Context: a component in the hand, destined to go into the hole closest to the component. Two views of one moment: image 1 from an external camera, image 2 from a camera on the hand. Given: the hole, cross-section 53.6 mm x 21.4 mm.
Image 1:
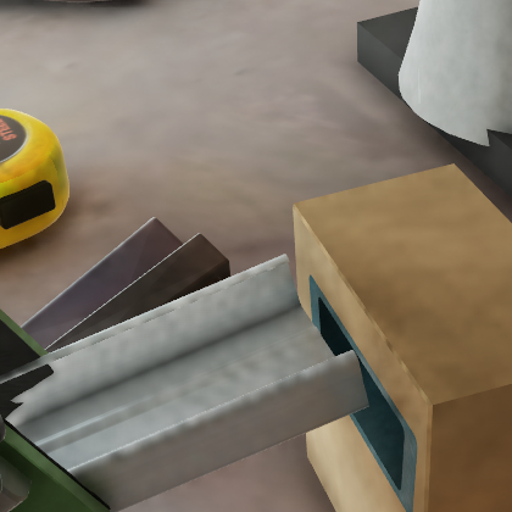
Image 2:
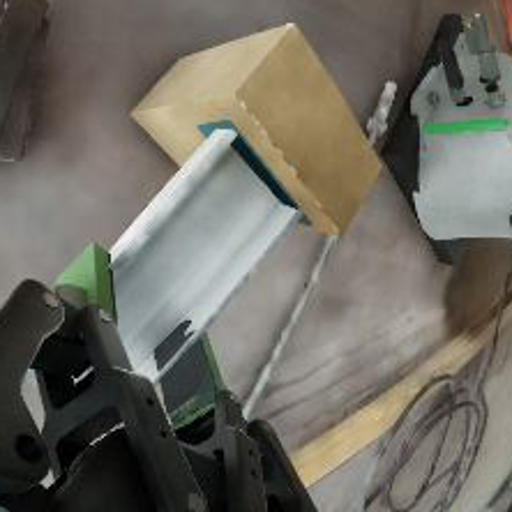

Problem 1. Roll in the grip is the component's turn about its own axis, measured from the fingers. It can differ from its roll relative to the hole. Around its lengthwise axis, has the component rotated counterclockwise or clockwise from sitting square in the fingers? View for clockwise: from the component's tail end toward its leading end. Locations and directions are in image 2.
Counterclockwise
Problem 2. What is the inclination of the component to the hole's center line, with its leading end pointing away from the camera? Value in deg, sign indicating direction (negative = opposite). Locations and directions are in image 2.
-9
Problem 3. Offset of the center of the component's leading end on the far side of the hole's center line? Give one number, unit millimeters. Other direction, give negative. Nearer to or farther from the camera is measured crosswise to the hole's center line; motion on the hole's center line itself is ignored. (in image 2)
-17
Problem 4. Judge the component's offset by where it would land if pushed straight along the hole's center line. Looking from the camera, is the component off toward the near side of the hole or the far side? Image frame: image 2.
Near side
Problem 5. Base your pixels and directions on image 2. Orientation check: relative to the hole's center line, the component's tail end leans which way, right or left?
Left
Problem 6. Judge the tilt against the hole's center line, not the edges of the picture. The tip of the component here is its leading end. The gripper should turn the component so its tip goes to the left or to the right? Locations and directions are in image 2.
So the tip goes to the left.
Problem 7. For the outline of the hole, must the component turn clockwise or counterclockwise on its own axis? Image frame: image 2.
Clockwise
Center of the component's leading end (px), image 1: (325,327)
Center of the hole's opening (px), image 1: (358,391)
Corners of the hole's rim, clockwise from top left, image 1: (318,294), (404,428), (402,497), (321,360)
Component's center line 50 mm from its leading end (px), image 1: (129,410)
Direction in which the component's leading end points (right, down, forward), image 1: [0.92, -0.39, -0.01]
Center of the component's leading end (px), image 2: (260,171)
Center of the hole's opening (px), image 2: (256,176)
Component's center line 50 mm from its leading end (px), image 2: (178,267)
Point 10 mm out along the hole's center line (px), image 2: (243,193)
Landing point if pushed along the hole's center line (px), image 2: (266,163)
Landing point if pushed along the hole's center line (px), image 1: (343,323)
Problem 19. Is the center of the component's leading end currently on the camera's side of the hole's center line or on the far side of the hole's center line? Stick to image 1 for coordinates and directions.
Camera's side
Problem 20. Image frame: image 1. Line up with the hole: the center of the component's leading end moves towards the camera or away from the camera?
Away
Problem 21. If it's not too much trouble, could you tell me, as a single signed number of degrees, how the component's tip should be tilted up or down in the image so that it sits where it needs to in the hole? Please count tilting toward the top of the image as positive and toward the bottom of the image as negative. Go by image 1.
-8°
